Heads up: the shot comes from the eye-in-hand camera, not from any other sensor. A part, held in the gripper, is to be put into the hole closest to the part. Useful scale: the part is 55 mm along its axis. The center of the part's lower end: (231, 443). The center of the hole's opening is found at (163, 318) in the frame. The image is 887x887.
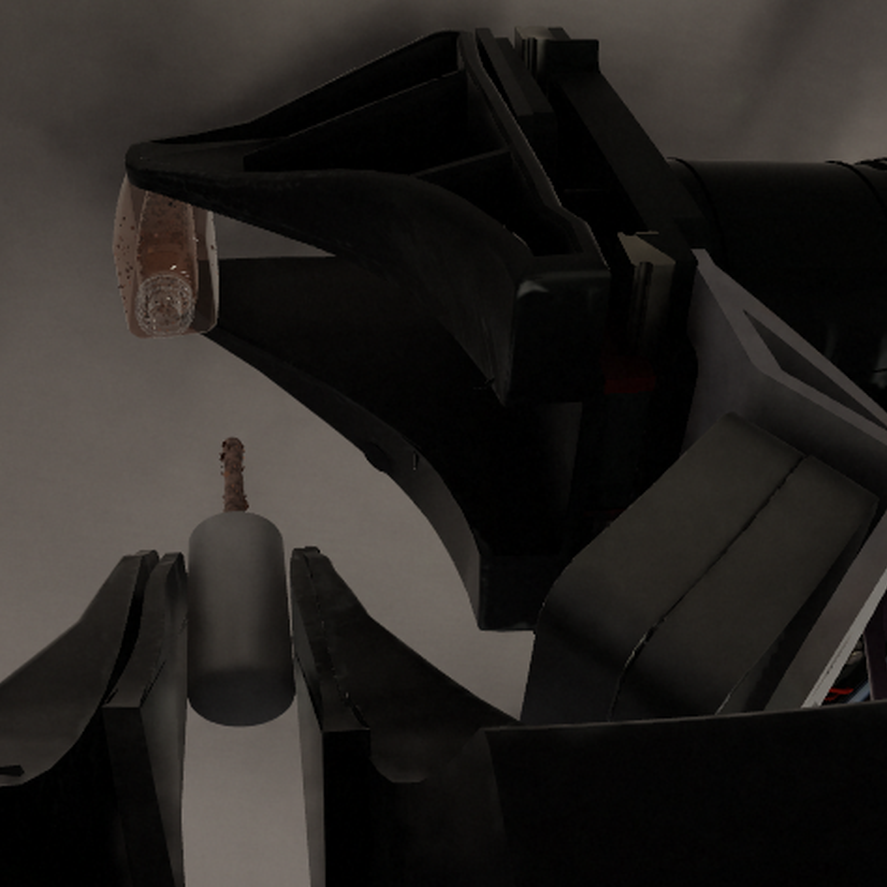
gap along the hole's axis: 33.7 mm
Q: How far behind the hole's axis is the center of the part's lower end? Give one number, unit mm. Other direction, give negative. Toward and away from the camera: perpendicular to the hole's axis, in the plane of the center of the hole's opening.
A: 3.0
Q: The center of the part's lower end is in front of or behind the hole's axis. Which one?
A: behind
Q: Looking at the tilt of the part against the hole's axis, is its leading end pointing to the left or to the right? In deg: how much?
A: 1° left
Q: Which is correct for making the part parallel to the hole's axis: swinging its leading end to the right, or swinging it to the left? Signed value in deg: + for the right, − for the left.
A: 1
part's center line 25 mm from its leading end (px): (235, 546)
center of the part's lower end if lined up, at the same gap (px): (154, 427)
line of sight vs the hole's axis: 34°
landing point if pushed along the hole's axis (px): (231, 333)
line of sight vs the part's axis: 40°
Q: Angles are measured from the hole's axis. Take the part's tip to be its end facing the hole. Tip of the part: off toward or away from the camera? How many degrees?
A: Away, 2°
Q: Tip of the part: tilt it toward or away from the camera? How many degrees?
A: Toward, 2°
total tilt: 2°
